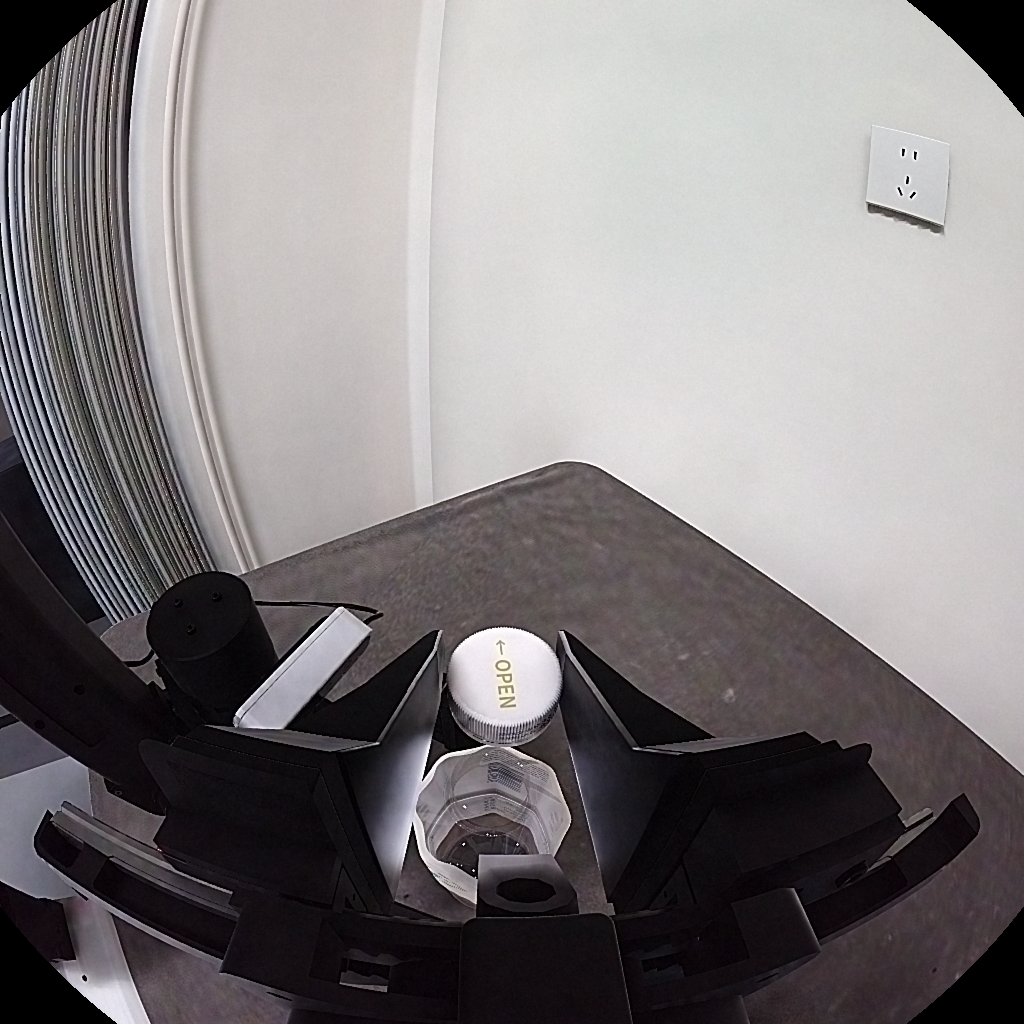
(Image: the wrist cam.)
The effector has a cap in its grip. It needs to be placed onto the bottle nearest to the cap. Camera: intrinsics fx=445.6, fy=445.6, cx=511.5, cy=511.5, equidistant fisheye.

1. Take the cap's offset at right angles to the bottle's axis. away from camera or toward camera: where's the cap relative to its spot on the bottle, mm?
away from camera, 15.2 mm

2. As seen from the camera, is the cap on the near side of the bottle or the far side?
far

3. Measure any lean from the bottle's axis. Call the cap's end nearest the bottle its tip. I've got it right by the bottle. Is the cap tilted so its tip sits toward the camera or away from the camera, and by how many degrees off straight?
Tip away from the camera, 4.4°

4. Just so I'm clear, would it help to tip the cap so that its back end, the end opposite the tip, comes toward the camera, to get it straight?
No

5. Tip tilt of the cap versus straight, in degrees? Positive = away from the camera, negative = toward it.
+4.4°

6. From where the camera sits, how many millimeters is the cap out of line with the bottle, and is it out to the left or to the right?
2.6 mm, to the right
